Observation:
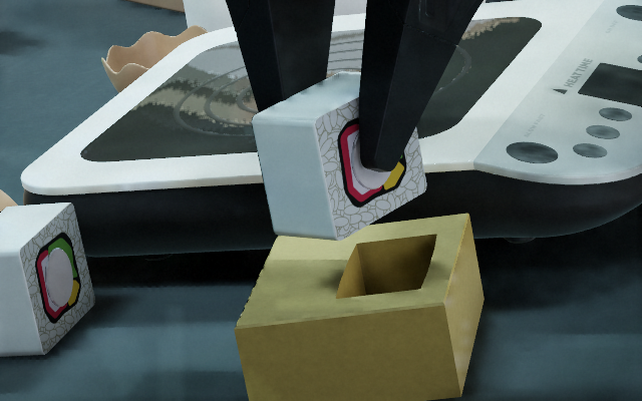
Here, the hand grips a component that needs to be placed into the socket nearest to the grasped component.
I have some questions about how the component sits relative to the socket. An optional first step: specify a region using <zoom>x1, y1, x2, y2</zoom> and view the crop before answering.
<zoom>200, 0, 580, 380</zoom>
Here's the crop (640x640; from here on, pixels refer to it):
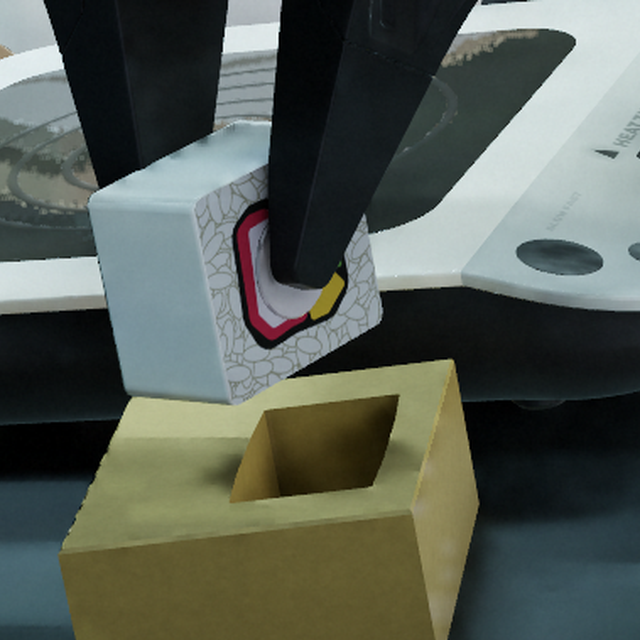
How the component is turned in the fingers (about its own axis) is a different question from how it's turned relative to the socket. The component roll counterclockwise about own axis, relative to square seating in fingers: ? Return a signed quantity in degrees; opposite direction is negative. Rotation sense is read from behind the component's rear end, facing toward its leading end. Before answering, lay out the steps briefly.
Across its leading end, its midline runs from [204, 356] to [310, 364]
Square in the fingers, that would run from [196, 361] to [318, 359]
So it's rolled about 12° clockwise
Answer: -12
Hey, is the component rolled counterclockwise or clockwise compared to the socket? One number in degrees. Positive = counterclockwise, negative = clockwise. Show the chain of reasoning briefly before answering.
Across its leading end, its midline runs from [204, 356] to [310, 364]
Matched to the socket, that would run from [189, 369] to [324, 351]
So it's rolled about 30° clockwise
Answer: -30
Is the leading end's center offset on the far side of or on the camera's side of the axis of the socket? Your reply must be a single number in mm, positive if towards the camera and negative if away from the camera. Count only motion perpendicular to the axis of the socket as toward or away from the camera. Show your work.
Leading end at [256, 360], socket at [316, 447]
Gap along the axis ≈ 14.7 mm
Pushed straight in, it lands at [274, 454]
Its miss has a component of 0.9 px away from the camera
Scale that way ≈ 2.37 px/mm
Offset = 0.9 / 2.37 = 0.4 mm
Answer: -0.4
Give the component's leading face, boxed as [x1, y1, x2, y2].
[125, 314, 385, 410]
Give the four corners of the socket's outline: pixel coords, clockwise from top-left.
[261, 410], [403, 393], [375, 486], [225, 504]
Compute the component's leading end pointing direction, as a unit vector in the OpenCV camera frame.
[0.18, 0.94, 0.30]
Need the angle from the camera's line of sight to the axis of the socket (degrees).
70°
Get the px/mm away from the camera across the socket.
2.4
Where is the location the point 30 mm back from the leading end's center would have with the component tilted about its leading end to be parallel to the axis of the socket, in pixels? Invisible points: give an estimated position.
[219, 164]
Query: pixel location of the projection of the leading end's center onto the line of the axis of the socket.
[298, 353]
